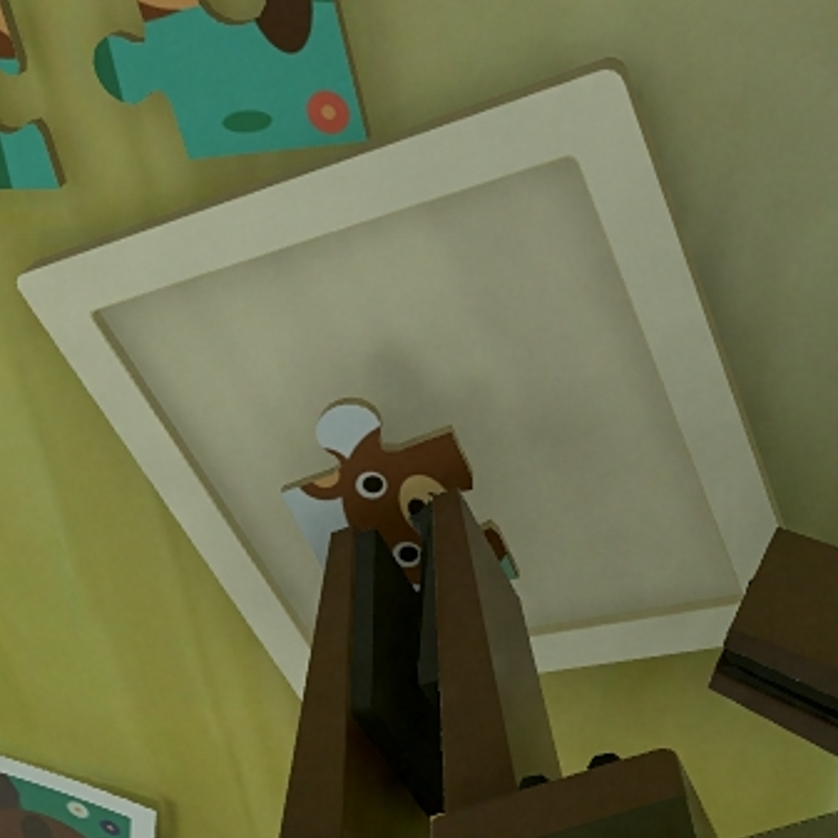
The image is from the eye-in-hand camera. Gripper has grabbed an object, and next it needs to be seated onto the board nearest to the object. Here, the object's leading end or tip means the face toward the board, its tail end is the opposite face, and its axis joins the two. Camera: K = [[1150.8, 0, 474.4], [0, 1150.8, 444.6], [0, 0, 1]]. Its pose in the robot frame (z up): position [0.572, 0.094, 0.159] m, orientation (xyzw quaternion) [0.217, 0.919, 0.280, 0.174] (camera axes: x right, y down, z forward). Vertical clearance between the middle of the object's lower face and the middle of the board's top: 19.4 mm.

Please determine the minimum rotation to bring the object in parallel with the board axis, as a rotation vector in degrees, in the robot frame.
[-2, 15, 0]
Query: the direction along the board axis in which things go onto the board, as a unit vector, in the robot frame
[0.00, 0.00, -1.00]
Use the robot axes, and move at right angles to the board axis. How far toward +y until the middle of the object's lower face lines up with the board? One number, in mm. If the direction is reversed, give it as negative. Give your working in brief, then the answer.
Move to the right ≈ -0.7 mm, along [-0.67, 0.75, 0.00]
Move further from the camera ≈ -0.7 mm, along [0.75, 0.67, 0.00]
y: -0.7 × 0.75 + -0.7 × 0.67 = -1.0 mm
So: -1.0
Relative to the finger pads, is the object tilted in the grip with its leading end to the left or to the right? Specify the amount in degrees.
Unclear from this view: somewhere between 7° left and 32° right. I'd look again from closer, or from another side.
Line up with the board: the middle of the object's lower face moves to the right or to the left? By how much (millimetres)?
0.7 mm left
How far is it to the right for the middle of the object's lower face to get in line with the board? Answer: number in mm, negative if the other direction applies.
-0.7
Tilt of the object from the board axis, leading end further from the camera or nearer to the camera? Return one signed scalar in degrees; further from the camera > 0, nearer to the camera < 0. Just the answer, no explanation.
+12
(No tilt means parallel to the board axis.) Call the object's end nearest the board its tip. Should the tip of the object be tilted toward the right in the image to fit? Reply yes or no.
yes
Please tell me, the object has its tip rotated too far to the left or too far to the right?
Too far to the left.
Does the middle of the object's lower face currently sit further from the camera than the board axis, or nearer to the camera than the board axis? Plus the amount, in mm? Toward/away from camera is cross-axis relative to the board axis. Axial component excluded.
0.7 mm further
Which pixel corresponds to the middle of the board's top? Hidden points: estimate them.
(428, 452)
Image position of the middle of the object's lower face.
(403, 528)
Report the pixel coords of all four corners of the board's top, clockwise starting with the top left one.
(93, 304), (577, 146), (746, 594), (326, 661)
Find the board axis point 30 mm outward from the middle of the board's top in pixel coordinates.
(383, 567)
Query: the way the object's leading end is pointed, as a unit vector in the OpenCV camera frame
[0.00, -0.46, 0.89]
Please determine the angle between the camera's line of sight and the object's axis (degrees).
32
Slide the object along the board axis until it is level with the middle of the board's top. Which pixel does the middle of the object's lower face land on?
(430, 457)
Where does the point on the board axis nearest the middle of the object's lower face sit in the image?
(400, 523)
